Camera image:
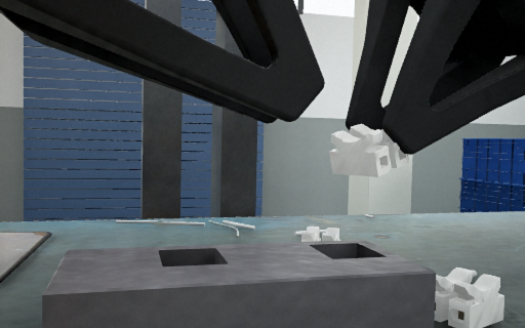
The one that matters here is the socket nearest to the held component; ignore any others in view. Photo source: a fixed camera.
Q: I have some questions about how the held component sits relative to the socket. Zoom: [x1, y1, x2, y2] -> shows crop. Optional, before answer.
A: [280, 60, 520, 300]
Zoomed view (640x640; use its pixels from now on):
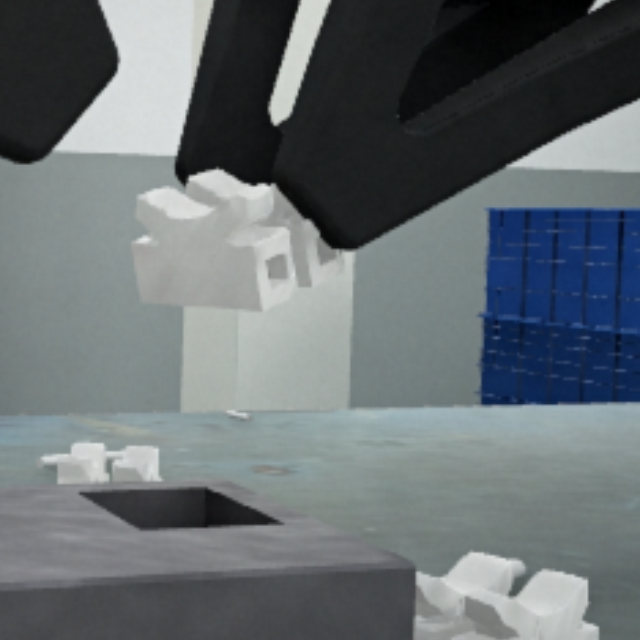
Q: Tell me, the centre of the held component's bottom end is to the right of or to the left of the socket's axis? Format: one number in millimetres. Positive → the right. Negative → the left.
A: 7.3
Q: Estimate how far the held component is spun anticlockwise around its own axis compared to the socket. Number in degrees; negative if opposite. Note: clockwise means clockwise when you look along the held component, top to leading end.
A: 24
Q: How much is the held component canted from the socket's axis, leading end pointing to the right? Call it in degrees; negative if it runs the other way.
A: 11
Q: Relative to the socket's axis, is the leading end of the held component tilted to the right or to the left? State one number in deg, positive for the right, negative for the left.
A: 11
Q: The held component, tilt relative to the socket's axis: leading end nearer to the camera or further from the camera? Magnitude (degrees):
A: 11 deg further
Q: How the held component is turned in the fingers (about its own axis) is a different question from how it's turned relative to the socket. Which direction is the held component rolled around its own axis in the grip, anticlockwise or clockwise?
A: anticlockwise
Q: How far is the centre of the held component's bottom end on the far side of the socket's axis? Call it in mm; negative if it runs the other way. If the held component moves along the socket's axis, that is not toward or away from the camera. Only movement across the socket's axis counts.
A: 4.8
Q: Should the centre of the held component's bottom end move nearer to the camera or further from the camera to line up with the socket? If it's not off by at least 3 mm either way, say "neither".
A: nearer
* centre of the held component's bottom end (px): (242, 288)
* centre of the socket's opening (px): (175, 507)
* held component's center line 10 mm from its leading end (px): (229, 211)
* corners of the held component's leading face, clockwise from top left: (140, 304), (224, 267), (347, 272), (263, 312)
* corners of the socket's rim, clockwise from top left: (75, 491), (206, 487), (286, 524), (140, 530)
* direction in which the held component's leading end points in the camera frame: [0.20, 0.96, 0.20]
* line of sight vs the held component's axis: 76 deg
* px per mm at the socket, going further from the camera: 1.8
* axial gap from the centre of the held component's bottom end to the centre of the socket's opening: 27.1 mm
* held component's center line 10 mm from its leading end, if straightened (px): (245, 208)
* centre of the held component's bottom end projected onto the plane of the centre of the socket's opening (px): (235, 502)
